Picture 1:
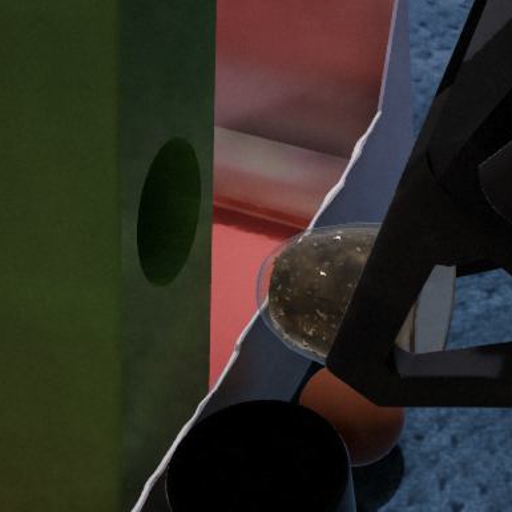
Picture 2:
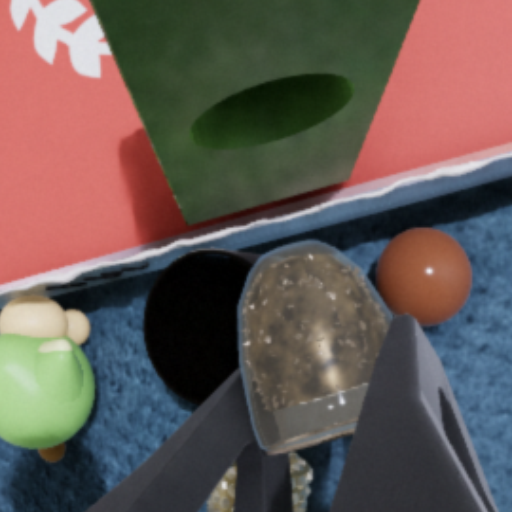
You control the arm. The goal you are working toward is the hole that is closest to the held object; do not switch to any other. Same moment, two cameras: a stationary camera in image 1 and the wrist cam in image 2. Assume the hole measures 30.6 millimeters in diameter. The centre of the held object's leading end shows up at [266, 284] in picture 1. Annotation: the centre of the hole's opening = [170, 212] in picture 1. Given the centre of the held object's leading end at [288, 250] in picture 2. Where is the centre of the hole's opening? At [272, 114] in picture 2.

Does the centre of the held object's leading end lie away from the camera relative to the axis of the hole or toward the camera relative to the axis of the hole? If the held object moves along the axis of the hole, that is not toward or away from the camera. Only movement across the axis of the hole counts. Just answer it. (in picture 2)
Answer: away

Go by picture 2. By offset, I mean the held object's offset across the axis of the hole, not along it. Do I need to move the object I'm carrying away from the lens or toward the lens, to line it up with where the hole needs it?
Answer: I need to move it toward the lens.

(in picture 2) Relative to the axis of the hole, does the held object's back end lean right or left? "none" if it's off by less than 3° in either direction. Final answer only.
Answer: none

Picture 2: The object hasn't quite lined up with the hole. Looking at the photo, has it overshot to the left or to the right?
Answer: It has overshot to the left.

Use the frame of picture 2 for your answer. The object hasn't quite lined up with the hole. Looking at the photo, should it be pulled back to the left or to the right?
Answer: It should be pulled back to the right.

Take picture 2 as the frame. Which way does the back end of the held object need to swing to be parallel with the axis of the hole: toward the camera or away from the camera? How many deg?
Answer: 1° away
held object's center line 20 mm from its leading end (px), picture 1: [362, 298]
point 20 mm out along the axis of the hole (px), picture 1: [261, 226]
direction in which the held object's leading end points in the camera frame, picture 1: [-0.93, -0.13, 0.35]
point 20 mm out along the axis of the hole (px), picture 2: [305, 218]
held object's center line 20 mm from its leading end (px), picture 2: [320, 354]
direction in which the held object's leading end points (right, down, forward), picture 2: [-0.29, -0.93, 0.22]
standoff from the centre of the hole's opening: 22.7 mm
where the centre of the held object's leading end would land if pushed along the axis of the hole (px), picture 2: [254, 138]
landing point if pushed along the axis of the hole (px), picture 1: [162, 267]
